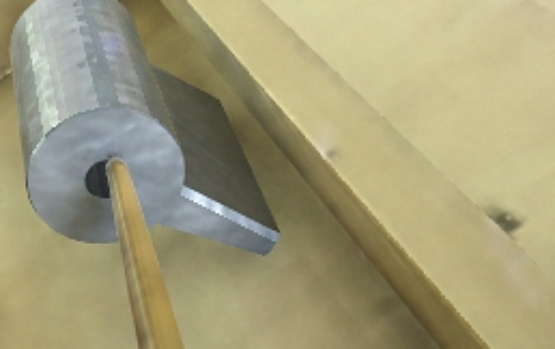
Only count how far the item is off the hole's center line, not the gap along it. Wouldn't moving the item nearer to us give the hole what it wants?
No

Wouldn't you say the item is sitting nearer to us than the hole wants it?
Yes

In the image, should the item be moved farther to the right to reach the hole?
No

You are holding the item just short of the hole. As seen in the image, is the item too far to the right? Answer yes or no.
Yes

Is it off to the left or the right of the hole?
right
